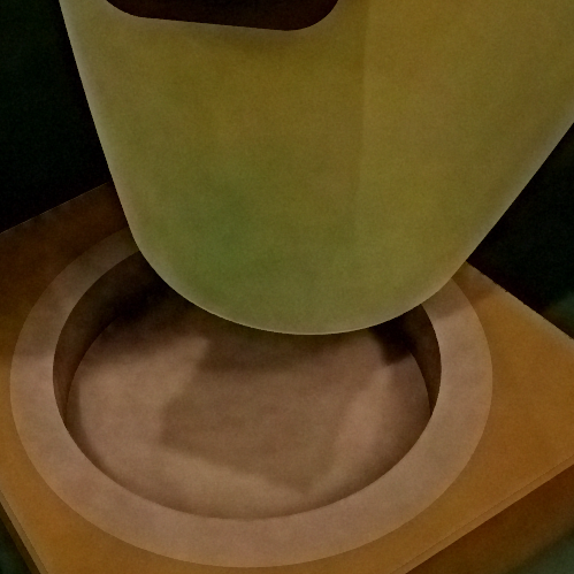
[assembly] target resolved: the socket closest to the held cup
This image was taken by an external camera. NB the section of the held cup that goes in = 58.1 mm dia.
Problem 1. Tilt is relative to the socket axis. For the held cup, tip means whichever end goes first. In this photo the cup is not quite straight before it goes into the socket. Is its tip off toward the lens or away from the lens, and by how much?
Away from the lens, 2°
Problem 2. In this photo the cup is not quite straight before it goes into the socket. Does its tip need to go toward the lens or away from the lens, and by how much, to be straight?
Toward the lens, 2°
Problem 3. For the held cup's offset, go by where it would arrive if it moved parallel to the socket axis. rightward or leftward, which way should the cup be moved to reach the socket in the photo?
leftward
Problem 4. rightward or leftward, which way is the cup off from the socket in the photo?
rightward
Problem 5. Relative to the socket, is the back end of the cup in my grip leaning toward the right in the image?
Yes
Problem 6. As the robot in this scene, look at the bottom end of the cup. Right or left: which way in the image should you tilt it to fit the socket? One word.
right
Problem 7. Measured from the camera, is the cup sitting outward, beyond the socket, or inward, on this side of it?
Outward
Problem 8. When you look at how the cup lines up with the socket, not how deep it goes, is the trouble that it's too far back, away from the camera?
Yes
